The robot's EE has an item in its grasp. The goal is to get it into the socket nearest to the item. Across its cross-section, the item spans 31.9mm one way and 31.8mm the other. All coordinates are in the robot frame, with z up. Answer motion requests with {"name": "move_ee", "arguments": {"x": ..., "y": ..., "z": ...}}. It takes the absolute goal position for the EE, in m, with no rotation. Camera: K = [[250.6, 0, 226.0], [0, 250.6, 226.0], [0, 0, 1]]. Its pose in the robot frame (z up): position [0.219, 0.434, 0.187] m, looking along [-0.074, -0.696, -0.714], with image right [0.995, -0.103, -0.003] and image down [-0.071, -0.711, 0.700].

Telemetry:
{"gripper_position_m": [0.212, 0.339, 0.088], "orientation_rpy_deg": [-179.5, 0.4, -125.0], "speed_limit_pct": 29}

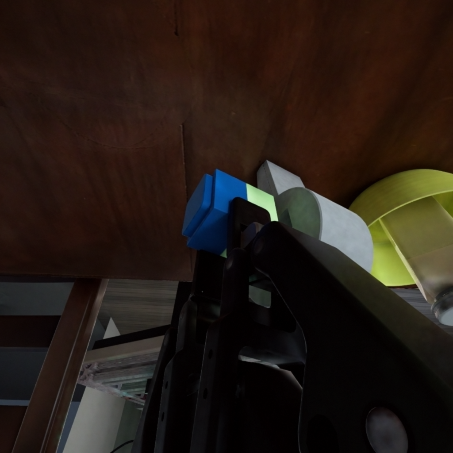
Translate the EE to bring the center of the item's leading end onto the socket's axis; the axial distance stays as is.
{"name": "move_ee", "arguments": {"x": 0.211, "y": 0.338, "z": 0.092}}
